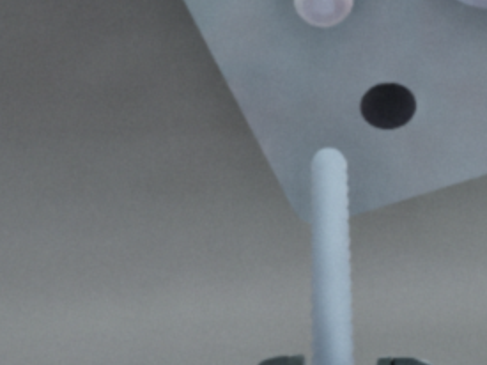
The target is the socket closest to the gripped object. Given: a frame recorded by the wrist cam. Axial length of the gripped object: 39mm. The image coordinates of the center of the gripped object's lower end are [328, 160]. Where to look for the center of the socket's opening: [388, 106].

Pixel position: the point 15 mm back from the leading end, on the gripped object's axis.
[330, 261]
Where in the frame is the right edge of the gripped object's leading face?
[346, 159]
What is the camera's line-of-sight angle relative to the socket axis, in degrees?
33.9
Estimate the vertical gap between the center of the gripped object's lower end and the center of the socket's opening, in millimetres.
14.3
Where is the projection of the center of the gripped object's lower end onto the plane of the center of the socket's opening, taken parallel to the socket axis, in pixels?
[327, 80]
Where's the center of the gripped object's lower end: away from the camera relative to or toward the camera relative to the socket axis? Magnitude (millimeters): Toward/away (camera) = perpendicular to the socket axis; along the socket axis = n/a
3.7 mm toward
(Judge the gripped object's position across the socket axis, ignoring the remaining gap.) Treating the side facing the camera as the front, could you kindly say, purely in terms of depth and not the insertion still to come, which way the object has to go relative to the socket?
Toward the back
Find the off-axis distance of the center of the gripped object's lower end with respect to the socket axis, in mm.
7.3
